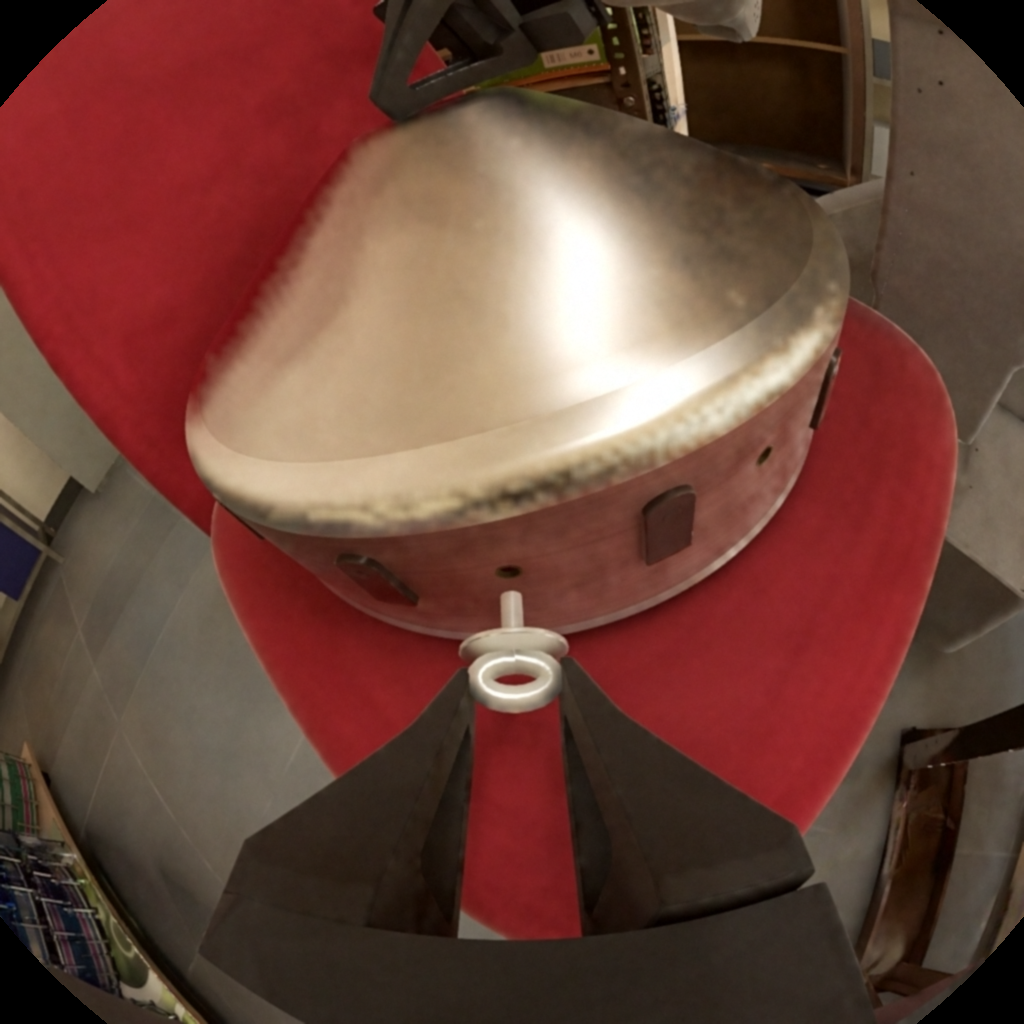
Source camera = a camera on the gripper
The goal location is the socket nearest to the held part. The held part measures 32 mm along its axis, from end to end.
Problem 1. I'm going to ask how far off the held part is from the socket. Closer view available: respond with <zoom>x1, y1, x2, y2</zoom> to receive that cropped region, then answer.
<zoom>390, 510, 620, 740</zoom>
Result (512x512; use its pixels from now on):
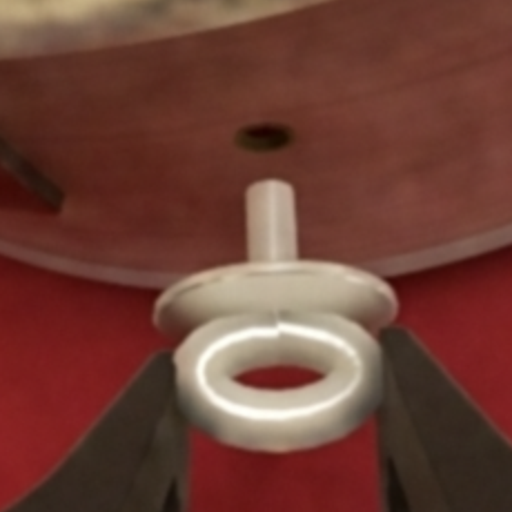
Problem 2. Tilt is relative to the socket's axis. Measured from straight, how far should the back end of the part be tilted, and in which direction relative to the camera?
6°, away from the camera
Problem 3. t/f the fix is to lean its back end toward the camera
false
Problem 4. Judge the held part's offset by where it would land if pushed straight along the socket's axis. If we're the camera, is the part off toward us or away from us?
toward us
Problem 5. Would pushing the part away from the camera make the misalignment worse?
No
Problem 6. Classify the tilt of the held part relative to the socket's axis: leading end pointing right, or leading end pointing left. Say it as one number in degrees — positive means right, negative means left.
1
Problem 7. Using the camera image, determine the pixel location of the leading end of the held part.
[269, 191]
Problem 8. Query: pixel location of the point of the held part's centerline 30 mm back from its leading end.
[281, 435]
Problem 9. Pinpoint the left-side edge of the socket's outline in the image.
[239, 141]
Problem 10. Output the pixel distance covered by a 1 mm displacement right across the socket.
7.9
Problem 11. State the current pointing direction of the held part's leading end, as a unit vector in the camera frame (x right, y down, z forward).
[-0.04, -0.77, 0.63]
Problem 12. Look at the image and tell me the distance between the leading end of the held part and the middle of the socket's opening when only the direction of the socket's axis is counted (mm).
8.4 mm
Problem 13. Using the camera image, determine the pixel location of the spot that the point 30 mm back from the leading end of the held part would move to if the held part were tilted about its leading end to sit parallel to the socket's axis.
[285, 440]
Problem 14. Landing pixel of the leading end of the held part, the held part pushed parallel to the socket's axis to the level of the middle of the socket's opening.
[265, 129]
